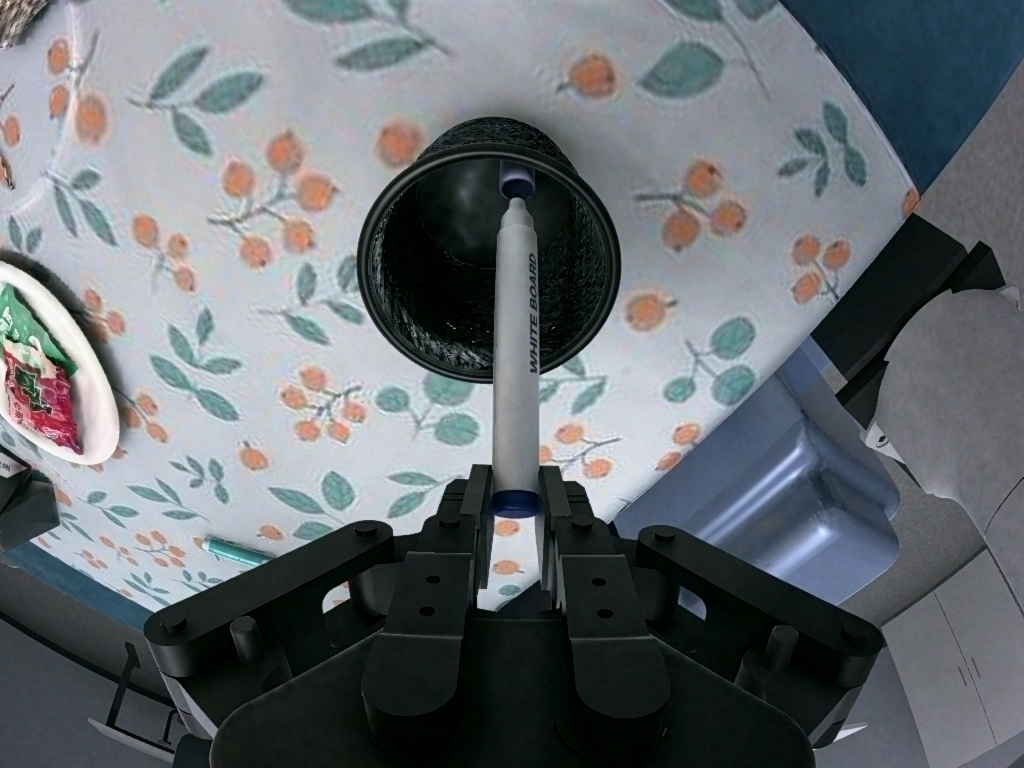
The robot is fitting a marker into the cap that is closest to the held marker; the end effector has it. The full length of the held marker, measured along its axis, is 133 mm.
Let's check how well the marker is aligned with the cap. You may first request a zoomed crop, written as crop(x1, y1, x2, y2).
crop(440, 130, 580, 270)
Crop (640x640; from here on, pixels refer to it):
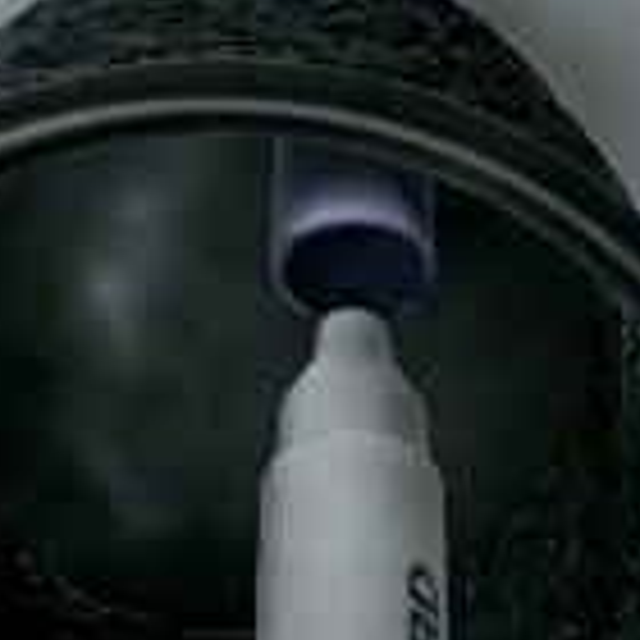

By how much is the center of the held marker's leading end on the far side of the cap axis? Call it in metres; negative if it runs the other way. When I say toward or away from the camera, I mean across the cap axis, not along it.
-0.007

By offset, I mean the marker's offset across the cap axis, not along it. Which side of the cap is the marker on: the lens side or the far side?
the lens side

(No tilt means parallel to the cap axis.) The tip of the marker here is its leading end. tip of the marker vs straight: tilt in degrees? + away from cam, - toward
+7°

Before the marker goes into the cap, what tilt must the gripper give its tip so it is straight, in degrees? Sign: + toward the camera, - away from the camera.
+7°

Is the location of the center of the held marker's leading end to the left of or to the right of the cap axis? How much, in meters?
0.000 m

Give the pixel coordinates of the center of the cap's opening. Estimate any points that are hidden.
[353, 273]

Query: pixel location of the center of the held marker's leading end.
[352, 292]

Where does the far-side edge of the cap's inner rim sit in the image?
[354, 318]

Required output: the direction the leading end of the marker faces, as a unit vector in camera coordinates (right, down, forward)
[0.01, -0.89, 0.46]

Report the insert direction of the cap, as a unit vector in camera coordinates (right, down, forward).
[-0.01, -0.94, 0.35]

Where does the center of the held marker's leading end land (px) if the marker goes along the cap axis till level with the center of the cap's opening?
[351, 222]

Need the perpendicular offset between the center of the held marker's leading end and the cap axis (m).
0.007
